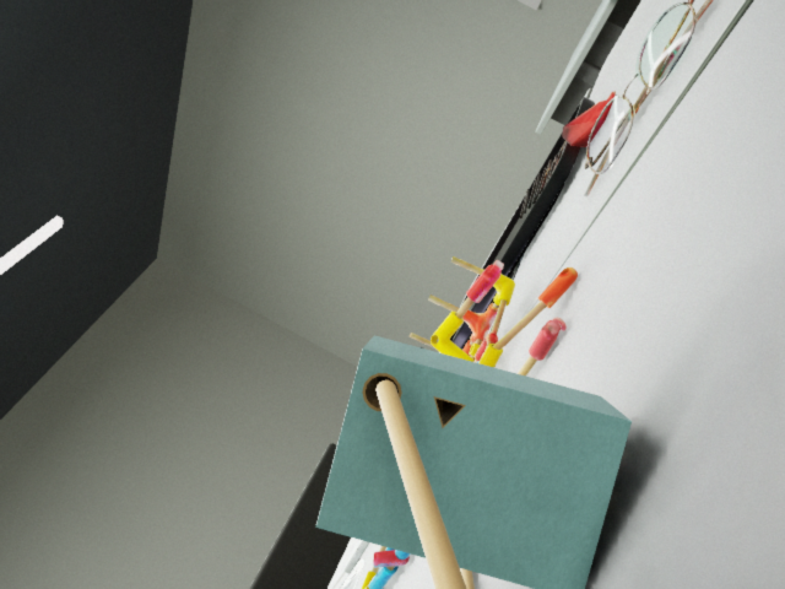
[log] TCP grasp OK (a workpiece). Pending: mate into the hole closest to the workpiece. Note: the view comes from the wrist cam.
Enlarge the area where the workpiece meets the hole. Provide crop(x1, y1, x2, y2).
crop(300, 320, 460, 480)
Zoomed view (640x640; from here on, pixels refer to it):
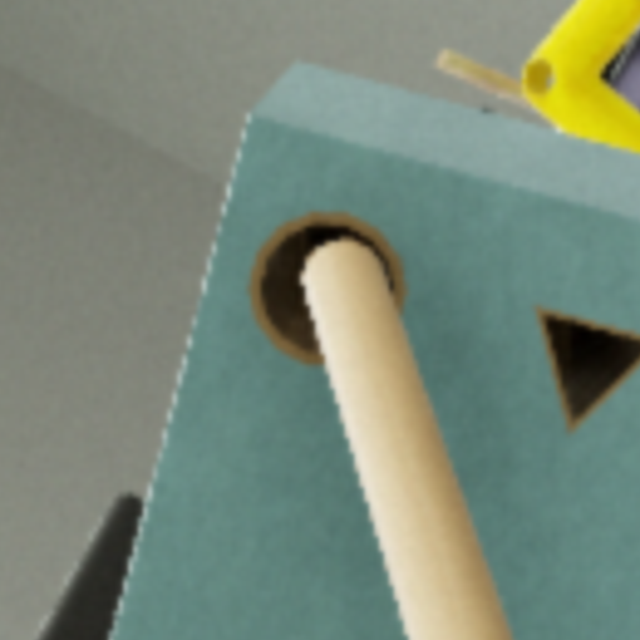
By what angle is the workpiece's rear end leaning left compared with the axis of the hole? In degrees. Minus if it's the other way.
-12
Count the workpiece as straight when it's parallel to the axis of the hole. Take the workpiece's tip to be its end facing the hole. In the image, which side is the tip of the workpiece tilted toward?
Left
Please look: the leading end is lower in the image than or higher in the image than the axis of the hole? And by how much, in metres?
Higher, 0.004 m
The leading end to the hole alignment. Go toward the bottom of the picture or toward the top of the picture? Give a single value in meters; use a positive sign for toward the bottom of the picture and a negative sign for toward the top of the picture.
0.004
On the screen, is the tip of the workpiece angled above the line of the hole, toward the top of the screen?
Yes
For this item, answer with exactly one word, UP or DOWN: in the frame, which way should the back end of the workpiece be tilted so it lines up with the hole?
UP
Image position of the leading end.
(341, 273)
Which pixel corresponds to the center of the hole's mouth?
(327, 289)
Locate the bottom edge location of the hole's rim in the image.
(327, 356)
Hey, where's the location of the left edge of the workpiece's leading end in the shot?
(301, 276)
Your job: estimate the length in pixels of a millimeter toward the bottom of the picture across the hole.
15.4
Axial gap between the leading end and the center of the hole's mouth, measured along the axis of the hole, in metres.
Can't tell exactly when looking along the axis: about 0.000 to 0.020 m. A look from the side would help.
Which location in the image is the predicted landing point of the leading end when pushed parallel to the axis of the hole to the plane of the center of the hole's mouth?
(358, 232)
